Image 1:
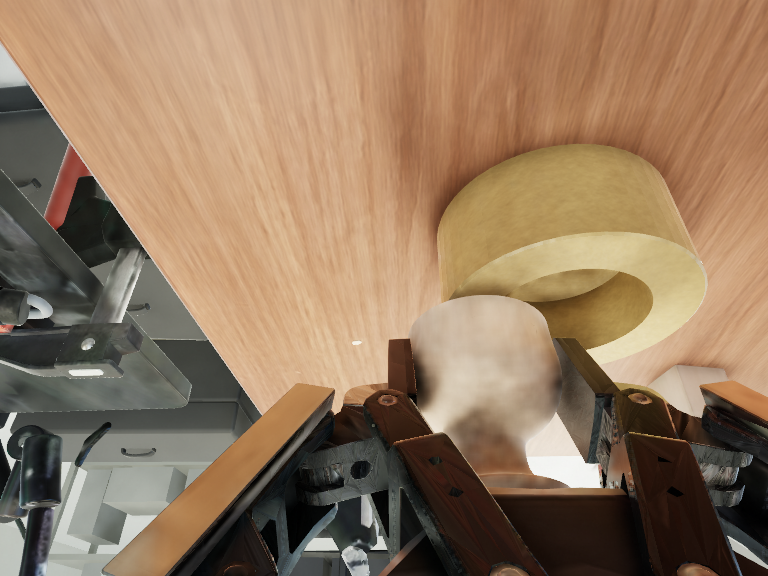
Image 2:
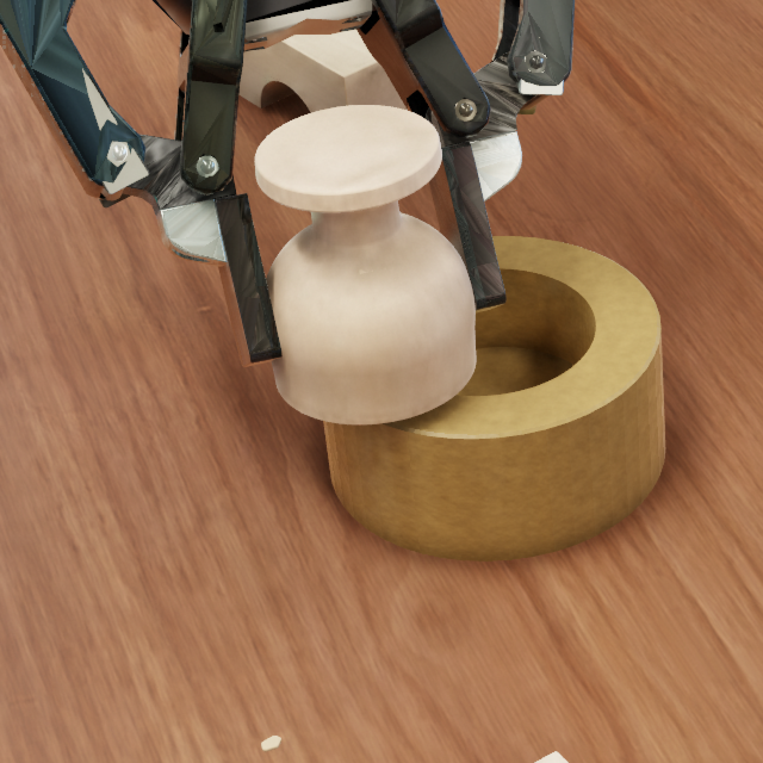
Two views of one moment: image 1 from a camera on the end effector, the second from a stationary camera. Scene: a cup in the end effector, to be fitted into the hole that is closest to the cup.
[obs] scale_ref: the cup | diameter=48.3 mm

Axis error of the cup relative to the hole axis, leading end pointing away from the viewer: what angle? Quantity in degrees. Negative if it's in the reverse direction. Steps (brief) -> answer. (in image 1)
Leading end at (476, 336)
30 mm back along its center line: (486, 420)
If it were straight, that would be at (486, 422)
The difference has a component of 2.1 px toward the viewer
At about 1.28 px/mm, that's 2.1 / 1.28 = 1.6 mm
Its tail end leans asin(1.6 / 30) = 3° that way, so its leading end points away from the viewer
Answer: 3
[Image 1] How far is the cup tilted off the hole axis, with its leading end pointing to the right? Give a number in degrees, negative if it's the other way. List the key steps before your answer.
Leading end at (476, 336)
30 mm back along its center line: (486, 420)
If it were straight, that would be at (486, 422)
The difference has a component of 1.4 px to the right
At about 3.36 px/mm, that's 1.4 / 3.36 = 0.4 mm
Its tail end leans asin(0.4 / 30) = 1° that way, so its leading end points to the left
Answer: -1
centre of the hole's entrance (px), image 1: (567, 316)
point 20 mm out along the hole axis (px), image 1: (581, 372)
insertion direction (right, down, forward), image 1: [0.01, -0.81, 0.58]
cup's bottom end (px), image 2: (375, 368)
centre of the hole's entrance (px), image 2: (486, 330)
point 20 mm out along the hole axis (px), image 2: (480, 259)
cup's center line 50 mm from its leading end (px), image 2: (350, 178)
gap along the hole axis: 2.5 mm
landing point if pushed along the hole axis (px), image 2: (376, 377)
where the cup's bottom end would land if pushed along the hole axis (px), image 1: (475, 330)
